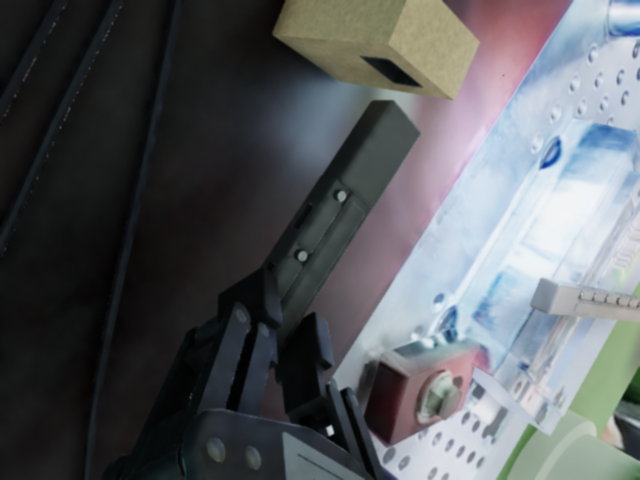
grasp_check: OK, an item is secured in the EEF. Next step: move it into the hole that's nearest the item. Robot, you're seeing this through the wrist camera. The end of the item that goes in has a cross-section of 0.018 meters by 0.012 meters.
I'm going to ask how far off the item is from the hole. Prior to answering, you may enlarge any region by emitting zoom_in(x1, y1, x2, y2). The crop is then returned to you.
zoom_in(240, 0, 560, 320)
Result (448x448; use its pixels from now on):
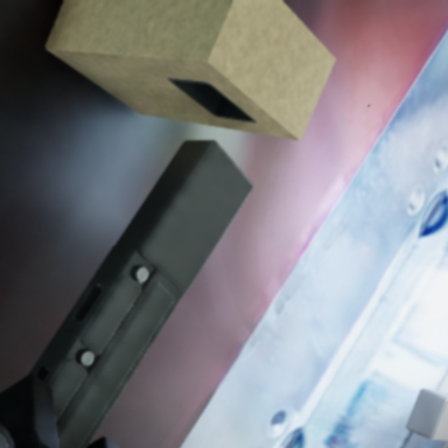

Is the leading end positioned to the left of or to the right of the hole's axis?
Right

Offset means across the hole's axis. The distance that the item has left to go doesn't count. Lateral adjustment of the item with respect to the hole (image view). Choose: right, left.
Left

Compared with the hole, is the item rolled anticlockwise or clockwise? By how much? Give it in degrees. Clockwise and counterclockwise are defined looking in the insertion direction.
Anticlockwise, 10 deg

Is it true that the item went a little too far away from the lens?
Yes

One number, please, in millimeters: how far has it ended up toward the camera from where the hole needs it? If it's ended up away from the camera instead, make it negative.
-5 mm

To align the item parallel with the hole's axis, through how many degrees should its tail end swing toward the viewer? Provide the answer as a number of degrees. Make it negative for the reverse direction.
-12

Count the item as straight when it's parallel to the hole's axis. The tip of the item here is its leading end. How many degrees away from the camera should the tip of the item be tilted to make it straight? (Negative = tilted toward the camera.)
-12°
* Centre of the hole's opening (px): [212, 100]
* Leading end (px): [220, 161]
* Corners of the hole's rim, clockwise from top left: [170, 80], [209, 84], [253, 121], [215, 115]
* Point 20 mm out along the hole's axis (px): [179, 179]
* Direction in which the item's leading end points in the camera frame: [0.54, -0.83, 0.14]
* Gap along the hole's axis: 11 mm
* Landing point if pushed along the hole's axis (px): [239, 118]
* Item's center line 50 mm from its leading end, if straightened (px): [140, 348]
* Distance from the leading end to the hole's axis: 9 mm
